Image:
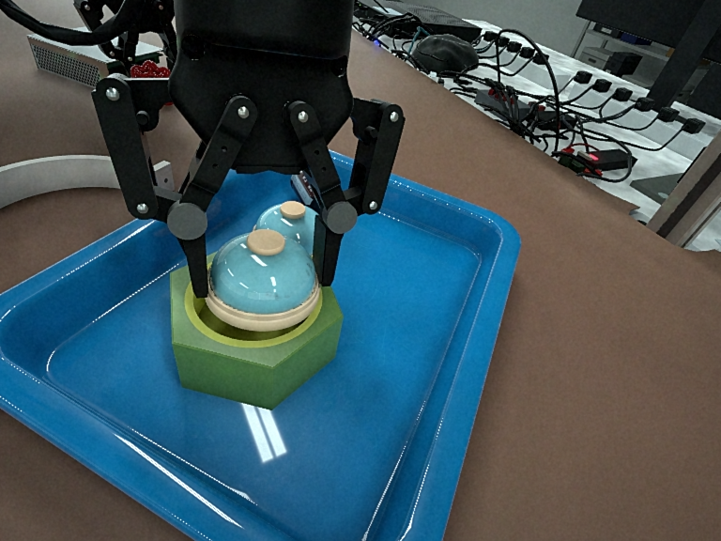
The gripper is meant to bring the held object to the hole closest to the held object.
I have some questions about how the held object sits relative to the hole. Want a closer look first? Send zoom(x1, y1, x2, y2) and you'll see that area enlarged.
zoom(120, 190, 370, 440)
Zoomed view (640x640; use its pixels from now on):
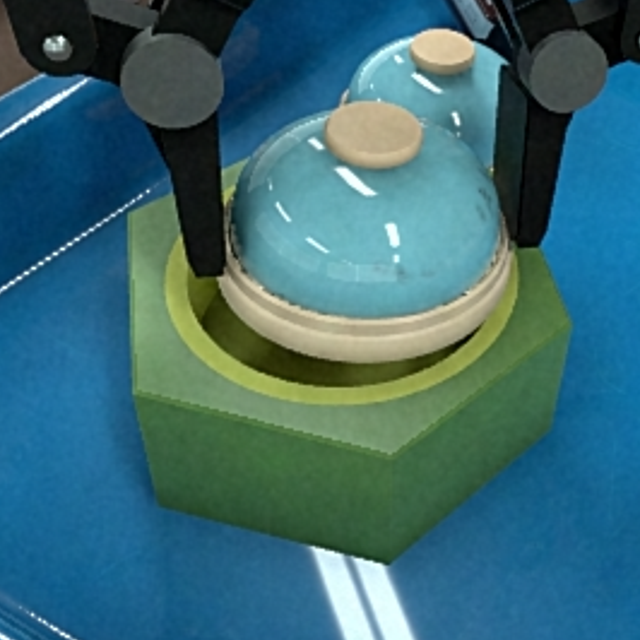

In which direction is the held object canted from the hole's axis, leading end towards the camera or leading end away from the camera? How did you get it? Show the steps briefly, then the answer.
If it were straight, the held object would be seen about 44° from end-on
It's seen about 48° from end-on
Its back end leans 48 - 44 = 4° away from the camera, so its leading end points towards the camera
Answer: Towards

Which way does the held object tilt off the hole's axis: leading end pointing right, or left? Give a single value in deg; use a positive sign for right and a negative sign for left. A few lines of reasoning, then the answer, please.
Leading end at x=367, y=261
30 mm back along its center line: x=372, y=159
If it were straight, that would be at x=368, y=164
The difference has a component of 4.5 px right
At about 4.71 px/mm, that's 4.5 / 4.71 = 1.0 mm
Its back end leans asin(1.0 / 30) = 2° that way, so its leading end points left
Answer: -2

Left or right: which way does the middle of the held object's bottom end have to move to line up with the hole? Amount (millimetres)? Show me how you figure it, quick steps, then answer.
Leading end at x=367, y=261, hole at x=348, y=266
Gap along the axis ≈ 2.4 mm
Pushed straight in, it lands at x=366, y=268
Its miss has a component of 18.2 px right
Scale that way ≈ 4.34 px/mm
Offset = 18.2 / 4.34 = 4.2 mm
Answer: Left, 4.2 mm

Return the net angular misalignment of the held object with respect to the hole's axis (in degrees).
4°
